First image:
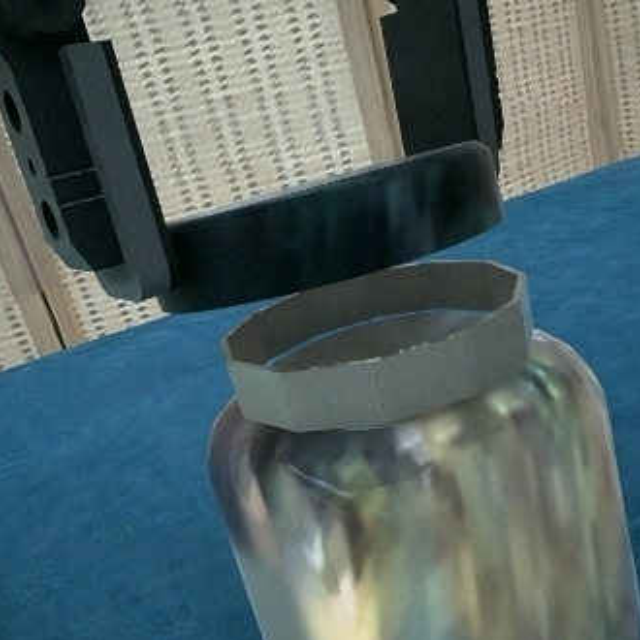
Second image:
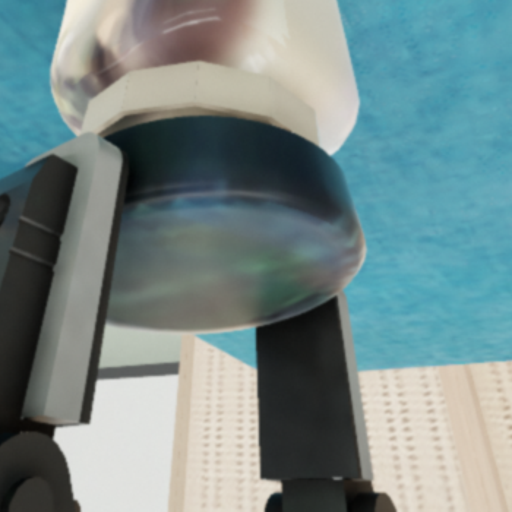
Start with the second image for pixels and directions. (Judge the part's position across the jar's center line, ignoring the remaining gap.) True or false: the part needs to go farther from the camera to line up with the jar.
True
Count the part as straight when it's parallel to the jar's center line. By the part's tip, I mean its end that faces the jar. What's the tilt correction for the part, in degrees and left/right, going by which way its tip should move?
5° right
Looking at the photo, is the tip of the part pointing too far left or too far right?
It's pointing too far left.
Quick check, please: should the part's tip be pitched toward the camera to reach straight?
Yes
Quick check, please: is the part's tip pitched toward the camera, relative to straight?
No
